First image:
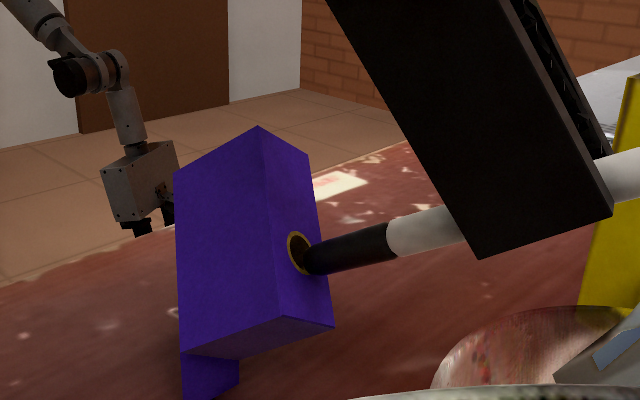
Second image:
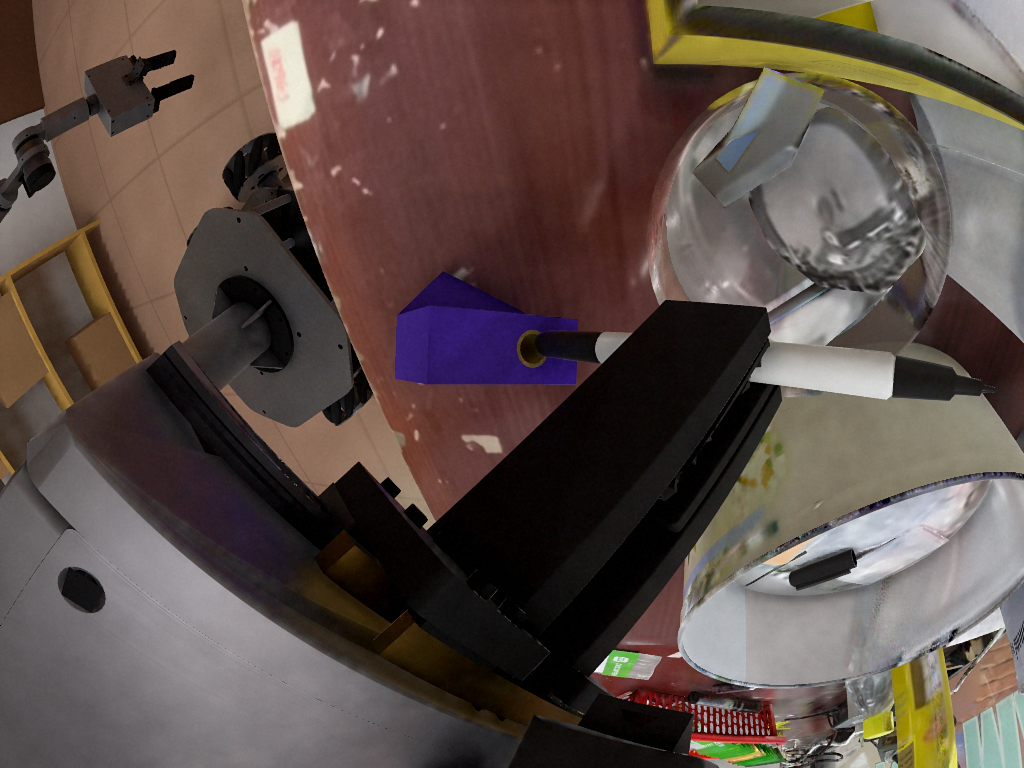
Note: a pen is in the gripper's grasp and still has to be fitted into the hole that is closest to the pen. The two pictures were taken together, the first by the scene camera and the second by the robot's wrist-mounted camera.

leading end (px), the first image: [308, 262]
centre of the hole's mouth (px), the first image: [301, 252]
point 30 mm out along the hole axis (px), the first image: [393, 214]
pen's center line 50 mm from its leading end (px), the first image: [473, 217]
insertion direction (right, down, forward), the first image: [-0.80, 0.37, 0.47]
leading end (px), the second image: [540, 343]
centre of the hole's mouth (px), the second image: [533, 348]
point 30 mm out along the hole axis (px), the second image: [590, 347]
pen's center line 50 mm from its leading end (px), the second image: [664, 352]
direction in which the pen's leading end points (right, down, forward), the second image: [-0.62, -0.11, 0.78]
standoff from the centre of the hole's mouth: 1 mm
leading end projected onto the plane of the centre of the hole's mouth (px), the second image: [539, 343]
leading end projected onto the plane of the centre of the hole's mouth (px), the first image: [306, 263]
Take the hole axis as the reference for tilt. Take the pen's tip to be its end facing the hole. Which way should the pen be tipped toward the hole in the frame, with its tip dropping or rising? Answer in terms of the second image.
dropping
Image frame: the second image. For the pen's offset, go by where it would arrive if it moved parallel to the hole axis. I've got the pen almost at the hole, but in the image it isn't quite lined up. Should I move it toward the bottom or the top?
bottom
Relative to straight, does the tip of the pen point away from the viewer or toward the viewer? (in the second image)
toward
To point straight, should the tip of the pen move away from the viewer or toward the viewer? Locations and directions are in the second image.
away
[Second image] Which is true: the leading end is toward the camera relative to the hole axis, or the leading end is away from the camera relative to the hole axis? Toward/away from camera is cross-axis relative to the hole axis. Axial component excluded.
away
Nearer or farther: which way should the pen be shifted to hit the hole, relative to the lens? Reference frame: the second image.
Nearer
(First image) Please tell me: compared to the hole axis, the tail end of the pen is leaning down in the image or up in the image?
down
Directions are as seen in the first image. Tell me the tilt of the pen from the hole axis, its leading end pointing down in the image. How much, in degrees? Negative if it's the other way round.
-5
